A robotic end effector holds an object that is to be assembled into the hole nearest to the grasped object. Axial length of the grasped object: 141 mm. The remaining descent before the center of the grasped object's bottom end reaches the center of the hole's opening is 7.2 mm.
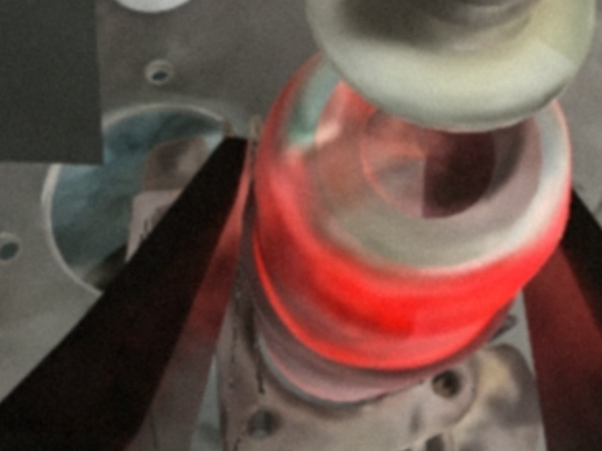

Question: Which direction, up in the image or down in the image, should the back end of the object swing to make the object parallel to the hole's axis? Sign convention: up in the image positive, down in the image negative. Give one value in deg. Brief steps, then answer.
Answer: Leading end at (346, 310)
50 mm back along its center line: (362, 278)
If it were straight, that would be at (369, 263)
The difference has a component of 15.4 px down in the image
At about 4.62 px/mm, that's 15.4 / 4.62 = 3.3 mm
Its back end leans asin(3.3 / 50) = 4° that way, so its leading end points up in the image
Final answer: 4
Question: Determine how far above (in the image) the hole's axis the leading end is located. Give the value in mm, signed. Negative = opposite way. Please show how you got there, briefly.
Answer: Leading end at (346, 310), hole at (343, 315)
Gap along the axis ≈ 7.2 mm
Pushed straight in, it lands at (344, 315)
Its miss has a component of 0.5 px up in the image
Scale that way ≈ 3.66 px/mm
Offset = 0.5 / 3.66 = 0.1 mm
Final answer: 0.1
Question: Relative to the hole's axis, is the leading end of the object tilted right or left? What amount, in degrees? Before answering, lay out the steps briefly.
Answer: Leading end at (346, 310)
50 mm back along its center line: (362, 278)
If it were straight, that would be at (369, 263)
The difference has a component of 5.9 px left
At about 4.63 px/mm, that's 5.9 / 4.63 = 1.3 mm
Its back end leans asin(1.3 / 50) = 1° that way, so its leading end points right
Final answer: 1° right
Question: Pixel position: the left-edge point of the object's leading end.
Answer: (260, 307)
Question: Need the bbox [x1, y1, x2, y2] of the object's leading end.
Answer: [260, 226, 430, 401]
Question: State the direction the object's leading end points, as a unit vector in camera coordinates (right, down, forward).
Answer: [-0.13, 0.38, 0.92]
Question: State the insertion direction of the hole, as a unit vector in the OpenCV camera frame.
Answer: [-0.16, 0.44, 0.88]
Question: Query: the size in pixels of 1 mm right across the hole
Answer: 3.6
